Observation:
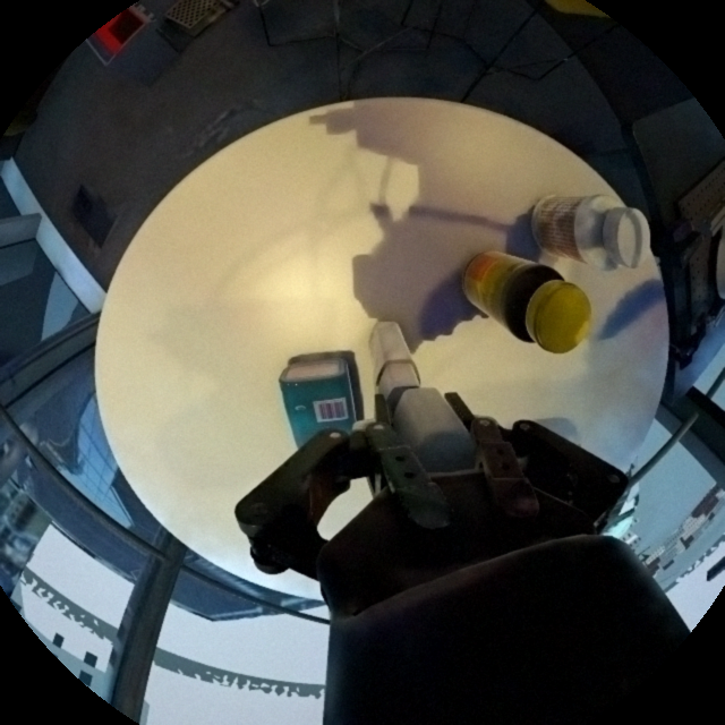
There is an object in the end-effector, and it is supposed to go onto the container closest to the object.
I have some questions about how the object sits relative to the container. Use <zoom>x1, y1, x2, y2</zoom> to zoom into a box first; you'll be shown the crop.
<zoom>340, 340, 520, 520</zoom>
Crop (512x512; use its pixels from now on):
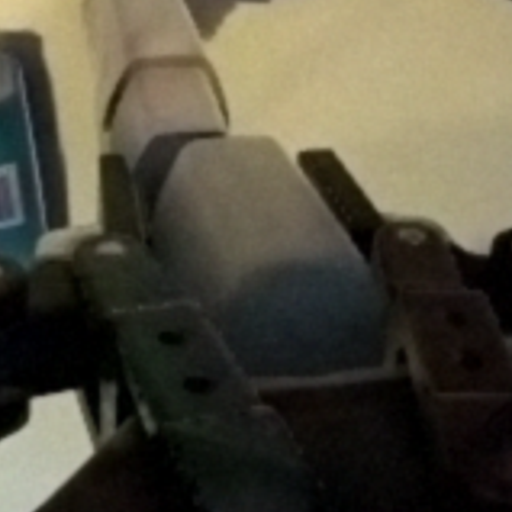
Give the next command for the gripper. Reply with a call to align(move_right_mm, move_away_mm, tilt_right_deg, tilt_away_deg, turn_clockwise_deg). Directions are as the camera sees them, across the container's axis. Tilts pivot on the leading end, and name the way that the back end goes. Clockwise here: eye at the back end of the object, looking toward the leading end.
align(-5.8, 0.2, -3, 10, 0)
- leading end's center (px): (225, 251)
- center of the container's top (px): (184, 219)
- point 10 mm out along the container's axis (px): (192, 252)
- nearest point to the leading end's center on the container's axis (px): (194, 261)
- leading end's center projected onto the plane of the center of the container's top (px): (212, 210)
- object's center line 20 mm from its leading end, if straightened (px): (247, 328)
